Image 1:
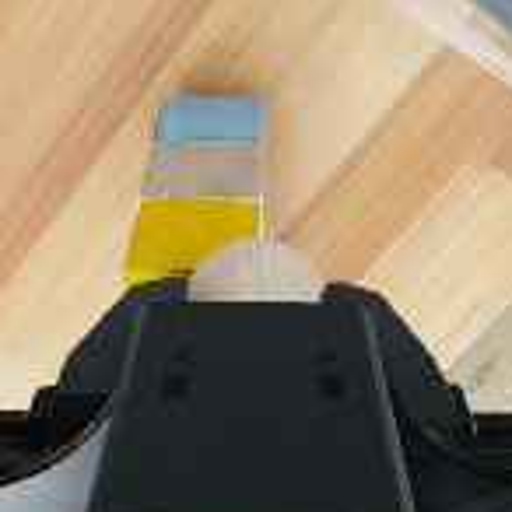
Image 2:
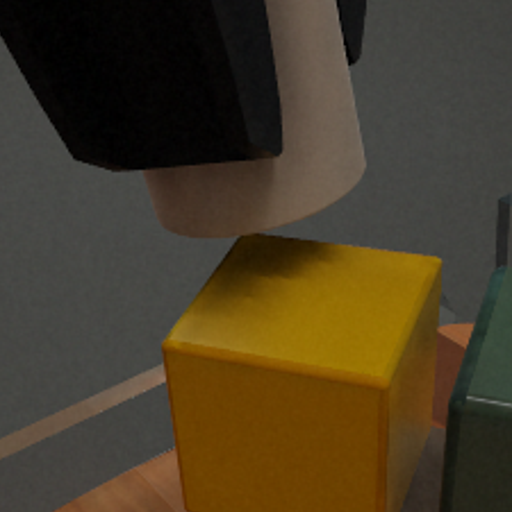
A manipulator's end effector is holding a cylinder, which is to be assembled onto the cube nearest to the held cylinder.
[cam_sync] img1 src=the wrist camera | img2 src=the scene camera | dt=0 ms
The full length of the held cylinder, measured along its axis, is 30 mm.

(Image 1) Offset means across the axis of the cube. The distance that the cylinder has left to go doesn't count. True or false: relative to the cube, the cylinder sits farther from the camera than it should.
False
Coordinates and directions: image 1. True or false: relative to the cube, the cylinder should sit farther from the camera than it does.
True
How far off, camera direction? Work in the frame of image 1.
11.9 mm too close to the camera.
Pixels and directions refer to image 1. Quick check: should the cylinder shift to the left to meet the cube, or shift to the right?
It should shift to the left.
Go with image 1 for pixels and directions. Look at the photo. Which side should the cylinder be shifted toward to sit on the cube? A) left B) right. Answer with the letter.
A
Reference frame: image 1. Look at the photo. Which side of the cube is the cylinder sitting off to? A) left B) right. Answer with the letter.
B
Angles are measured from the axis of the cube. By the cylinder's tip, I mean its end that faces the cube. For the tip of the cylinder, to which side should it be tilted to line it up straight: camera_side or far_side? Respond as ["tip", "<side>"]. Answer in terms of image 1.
["tip", "camera_side"]
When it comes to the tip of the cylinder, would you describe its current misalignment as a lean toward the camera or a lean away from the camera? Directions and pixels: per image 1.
Away
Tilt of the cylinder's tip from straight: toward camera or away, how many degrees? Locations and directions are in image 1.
Away, 11°
